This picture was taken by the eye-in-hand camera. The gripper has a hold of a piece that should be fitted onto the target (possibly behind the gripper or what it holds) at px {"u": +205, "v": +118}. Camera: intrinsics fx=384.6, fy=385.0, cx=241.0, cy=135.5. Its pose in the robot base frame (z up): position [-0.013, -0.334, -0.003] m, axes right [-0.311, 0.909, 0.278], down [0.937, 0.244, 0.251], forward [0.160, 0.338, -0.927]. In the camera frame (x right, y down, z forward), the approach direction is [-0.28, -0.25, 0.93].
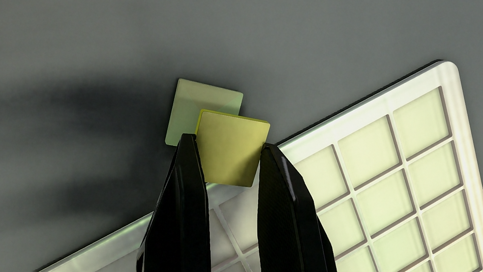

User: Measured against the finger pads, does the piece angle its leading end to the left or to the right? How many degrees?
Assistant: Hard to tell from this view: probably between 20° left and 10° right. I'd look again from closer, or from another side.
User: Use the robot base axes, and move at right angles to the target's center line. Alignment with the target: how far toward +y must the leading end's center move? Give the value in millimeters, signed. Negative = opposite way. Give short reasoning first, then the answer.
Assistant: Move to the right ≈ -5.0 mm, along [-0.32, 0.95, 0.00]
Move toward the bottom of the picture ≈ -8.6 mm, along [0.95, 0.32, 0.00]
y: -5.0 × 0.95 + -8.6 × 0.32 = -7.5 mm
Answer: -7.5
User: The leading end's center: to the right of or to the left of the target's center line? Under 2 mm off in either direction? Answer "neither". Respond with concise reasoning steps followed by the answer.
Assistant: Leading end at [226, 148], target at [205, 118]
Gap along the axis ≈ 15.1 mm
Pushed straight on, it lands at [217, 138]
Its miss has a component of 12.1 px to the right
Scale that way ≈ 2.41 px/mm
Offset = 12.1 / 2.41 = 5.0 mm
Answer: Right
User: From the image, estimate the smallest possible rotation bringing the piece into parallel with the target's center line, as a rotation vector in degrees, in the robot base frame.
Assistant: [3, -4, 0]
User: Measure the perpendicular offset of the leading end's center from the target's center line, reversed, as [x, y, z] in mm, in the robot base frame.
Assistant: [-6.5, -7.5, 0.0]
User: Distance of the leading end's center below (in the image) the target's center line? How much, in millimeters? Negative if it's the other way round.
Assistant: 8.6
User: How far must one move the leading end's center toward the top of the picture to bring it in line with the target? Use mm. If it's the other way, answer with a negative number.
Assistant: 8.6
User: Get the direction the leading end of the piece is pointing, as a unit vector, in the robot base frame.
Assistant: [-0.08, -0.06, -1.00]
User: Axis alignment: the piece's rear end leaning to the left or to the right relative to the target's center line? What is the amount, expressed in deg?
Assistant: Right, 2°
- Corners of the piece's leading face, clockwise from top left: [200, 108], [267, 121], [249, 184], [184, 176]
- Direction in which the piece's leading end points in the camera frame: [-0.30, -0.33, 0.89]
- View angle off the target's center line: 16°
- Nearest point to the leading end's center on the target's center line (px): [212, 127]
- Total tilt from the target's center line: 5°
